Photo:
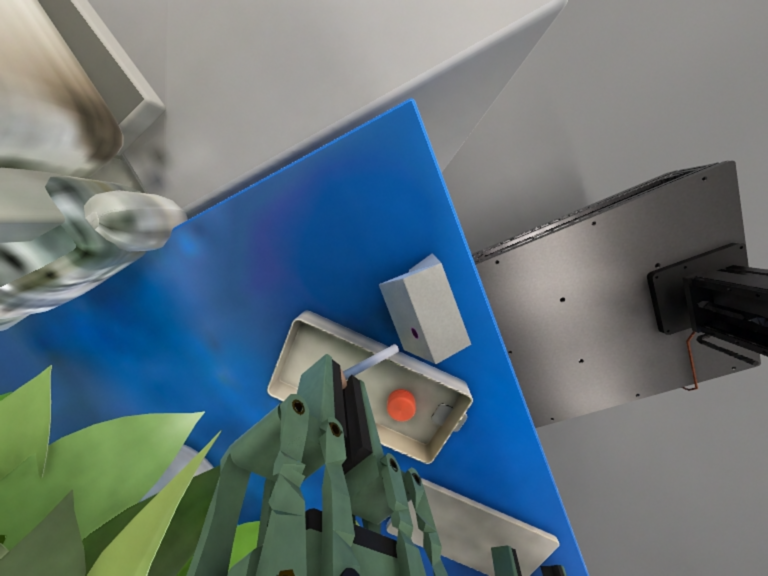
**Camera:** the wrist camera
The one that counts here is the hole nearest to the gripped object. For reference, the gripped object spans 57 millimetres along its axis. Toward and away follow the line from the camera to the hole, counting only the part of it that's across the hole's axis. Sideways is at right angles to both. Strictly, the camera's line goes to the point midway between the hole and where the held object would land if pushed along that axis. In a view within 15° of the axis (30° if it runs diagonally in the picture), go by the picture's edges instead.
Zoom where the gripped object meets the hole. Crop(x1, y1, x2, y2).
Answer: crop(340, 310, 440, 410)
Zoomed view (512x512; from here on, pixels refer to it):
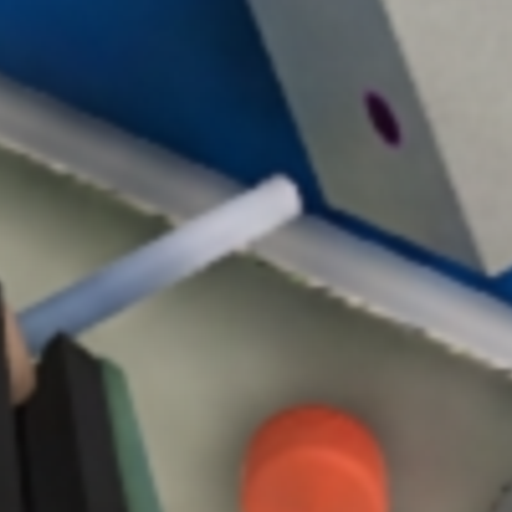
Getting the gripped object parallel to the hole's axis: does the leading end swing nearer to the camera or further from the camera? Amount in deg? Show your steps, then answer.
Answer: If it were straight, the gripped object would be seen about 74° from end-on
It's seen about 75° from end-on
Its tail end leans 75 - 74 = 1° further from the camera, so its leading end points nearer to the camera
=> Further, 1°
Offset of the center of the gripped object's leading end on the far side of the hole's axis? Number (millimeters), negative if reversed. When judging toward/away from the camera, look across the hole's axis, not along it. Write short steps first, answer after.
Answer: Leading end at [293, 192], hole at [382, 118]
Gap along the axis ≈ 13.2 mm
Pushed straight in, it lands at [373, 152]
Its miss has a component of 23.0 px further from the camera
Scale that way ≈ 2.46 px/mm
Offset = 23.0 / 2.46 = 9.3 mm
=> +9.3
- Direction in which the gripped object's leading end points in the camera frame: [0.88, -0.37, 0.31]
